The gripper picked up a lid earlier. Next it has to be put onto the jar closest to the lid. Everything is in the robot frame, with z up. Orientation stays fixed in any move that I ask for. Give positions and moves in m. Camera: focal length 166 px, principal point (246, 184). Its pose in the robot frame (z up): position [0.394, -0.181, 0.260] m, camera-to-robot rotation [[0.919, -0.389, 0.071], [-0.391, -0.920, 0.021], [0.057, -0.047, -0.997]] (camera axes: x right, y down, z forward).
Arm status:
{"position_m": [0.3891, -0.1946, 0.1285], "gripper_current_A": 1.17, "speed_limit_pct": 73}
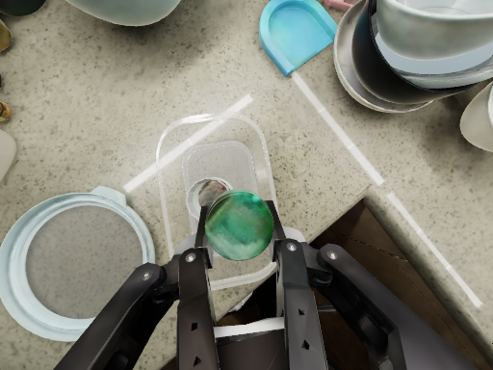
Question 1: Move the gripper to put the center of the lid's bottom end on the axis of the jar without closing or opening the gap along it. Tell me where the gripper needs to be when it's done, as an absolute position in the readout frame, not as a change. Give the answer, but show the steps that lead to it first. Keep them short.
Now at [0.3891, -0.1946, 0.1285]
Move by [-0.0171, 0.0205, 0.0000]
x: 0.3891 - 0.0171 = 0.3720
y: -0.1946 + 0.0205 = -0.1741
z: 0.1285 + 0.0000 = 0.1285
=> [0.3720, -0.1741, 0.1285]
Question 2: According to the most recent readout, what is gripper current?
1.17 A
